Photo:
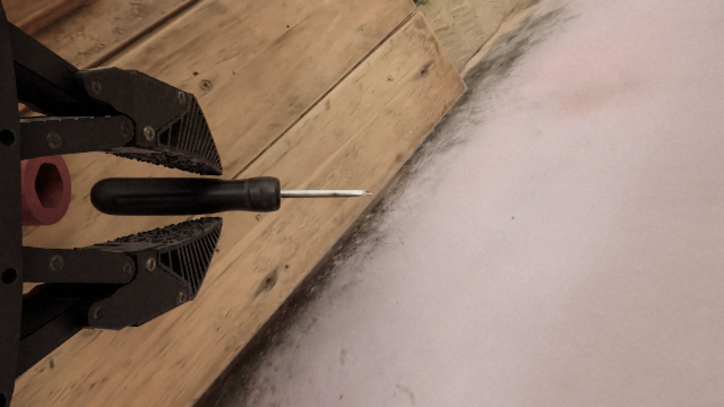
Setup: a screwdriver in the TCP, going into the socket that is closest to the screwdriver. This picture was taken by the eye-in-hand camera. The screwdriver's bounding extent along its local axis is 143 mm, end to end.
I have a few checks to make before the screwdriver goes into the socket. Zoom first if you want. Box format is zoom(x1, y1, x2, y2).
zoom(20, 80, 270, 330)
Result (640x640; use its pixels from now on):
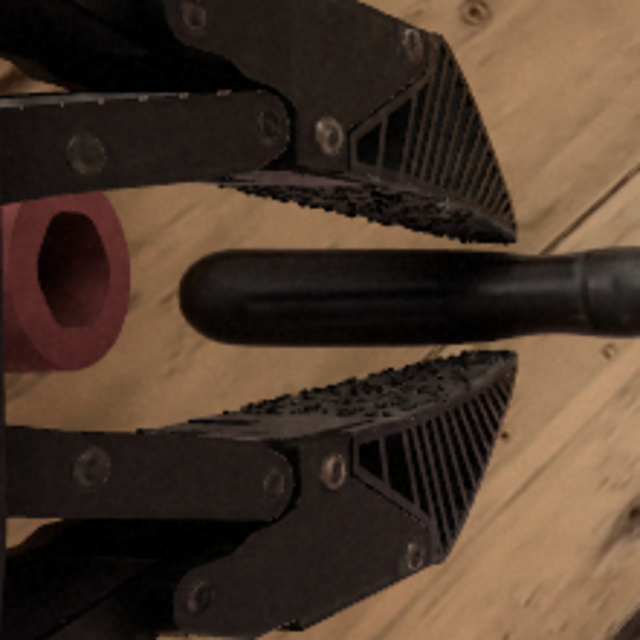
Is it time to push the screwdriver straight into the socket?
Not yet. Shift the screwdriver 5.0 mm up in the image and 8.2 mm toward the camera. Then slide it straight in.
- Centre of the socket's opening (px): (75, 271)
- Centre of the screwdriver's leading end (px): (183, 296)
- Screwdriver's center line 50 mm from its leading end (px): (462, 295)
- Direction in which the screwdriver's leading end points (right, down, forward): [-0.98, 0.01, -0.20]
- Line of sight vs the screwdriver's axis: 67°
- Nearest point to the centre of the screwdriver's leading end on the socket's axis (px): (159, 270)
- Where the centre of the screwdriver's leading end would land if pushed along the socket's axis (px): (103, 297)
